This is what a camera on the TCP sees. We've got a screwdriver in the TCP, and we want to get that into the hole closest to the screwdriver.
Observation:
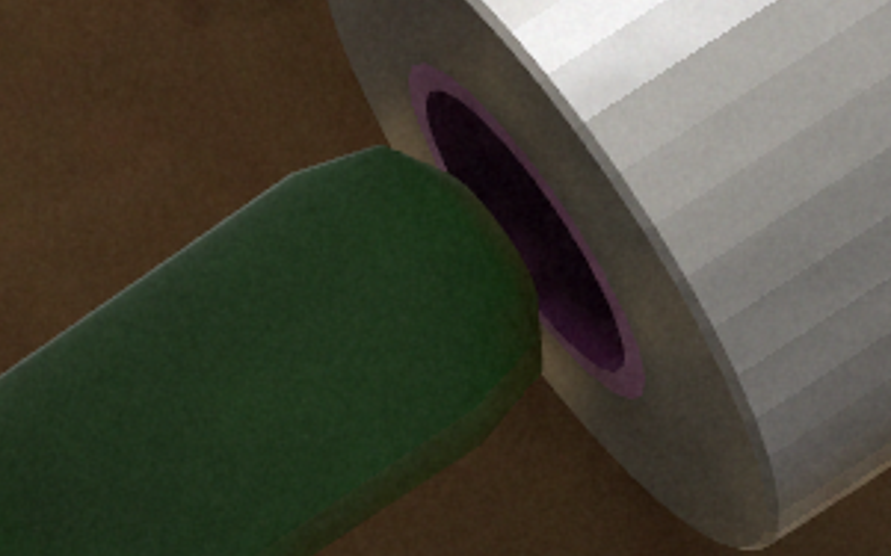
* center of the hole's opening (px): (521, 231)
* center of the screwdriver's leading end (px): (492, 239)
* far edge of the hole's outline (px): (492, 249)
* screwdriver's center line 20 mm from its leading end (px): (272, 383)
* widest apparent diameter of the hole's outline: 338 px
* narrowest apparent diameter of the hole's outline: 74 px
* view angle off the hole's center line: 77.4 degrees
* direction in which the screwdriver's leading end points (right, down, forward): [0.84, -0.54, 0.03]
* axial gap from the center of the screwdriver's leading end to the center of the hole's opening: 2.5 mm
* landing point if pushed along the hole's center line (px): (520, 221)
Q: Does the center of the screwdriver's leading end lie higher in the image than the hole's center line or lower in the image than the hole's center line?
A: higher
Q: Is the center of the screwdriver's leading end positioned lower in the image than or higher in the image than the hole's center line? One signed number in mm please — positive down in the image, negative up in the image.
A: -0.6
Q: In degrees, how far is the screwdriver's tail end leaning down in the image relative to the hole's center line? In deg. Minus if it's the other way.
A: 0.6
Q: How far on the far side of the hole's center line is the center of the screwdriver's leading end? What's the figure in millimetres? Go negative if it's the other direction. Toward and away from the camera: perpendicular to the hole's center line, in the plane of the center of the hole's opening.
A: -1.6
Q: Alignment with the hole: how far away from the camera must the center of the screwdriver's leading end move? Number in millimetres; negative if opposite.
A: 1.6
